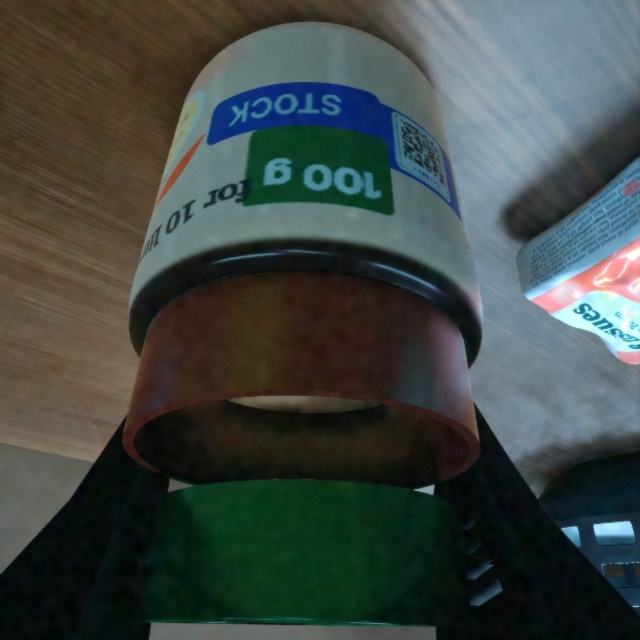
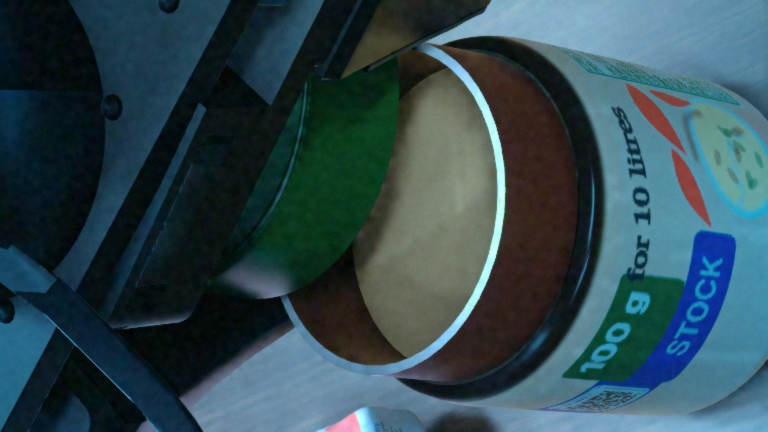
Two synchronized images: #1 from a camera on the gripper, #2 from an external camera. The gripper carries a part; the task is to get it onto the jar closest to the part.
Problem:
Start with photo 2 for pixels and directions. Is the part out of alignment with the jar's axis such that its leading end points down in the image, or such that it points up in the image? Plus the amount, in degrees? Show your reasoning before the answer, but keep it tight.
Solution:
Leading end at (270, 113)
10 mm back along its center line: (228, 106)
If it were straight, that would be at (228, 106)
The difference has a component of 0.0 px down in the image
At about 5.61 px/mm, that's 0.0 / 5.61 = 0.0 mm
Its rear end leans asin(0.0 / 10) = 0° that way
Final answer: 0 deg

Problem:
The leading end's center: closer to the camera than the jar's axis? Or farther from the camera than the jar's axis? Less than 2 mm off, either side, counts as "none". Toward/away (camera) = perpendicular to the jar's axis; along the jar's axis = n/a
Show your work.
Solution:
Photo 2: leading end at (270, 113), jar at (381, 206)
Photo 1: leading end at (304, 516), jar at (302, 460)
Let g be the gap along the axis, d the offset away from photo 2's camera, and s the offset downward in photo 2
s ≈ -13.2 mm
In photo 2 it looks 22.2 mm out along the axis: 0.72 g + 0.69 d + 0.01 s = 22.2
In photo 1 it looks 12.0 mm out along the axis: 0.96 g + 0.25 d - 0.12 s = 12.0
Solving: g = 3.3 mm, d = 28.9 mm
Final answer: farther

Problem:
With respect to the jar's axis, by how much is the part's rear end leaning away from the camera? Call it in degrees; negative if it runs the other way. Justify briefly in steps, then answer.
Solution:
Leading end at (270, 113)
10 mm back along its center line: (228, 106)
If it were straight, that would be at (228, 106)
The difference has a component of 0.3 px farther from the camera
At about 3.65 px/mm, that's 0.3 / 3.65 = 0.1 mm
Its rear end leans asin(0.1 / 10) = 1° that way, so its leading end points closer to the camera
Final answer: +1
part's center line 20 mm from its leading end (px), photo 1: (302, 621)
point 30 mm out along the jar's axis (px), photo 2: (253, 188)
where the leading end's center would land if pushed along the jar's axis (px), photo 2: (283, 115)
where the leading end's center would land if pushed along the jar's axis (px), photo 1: (305, 501)
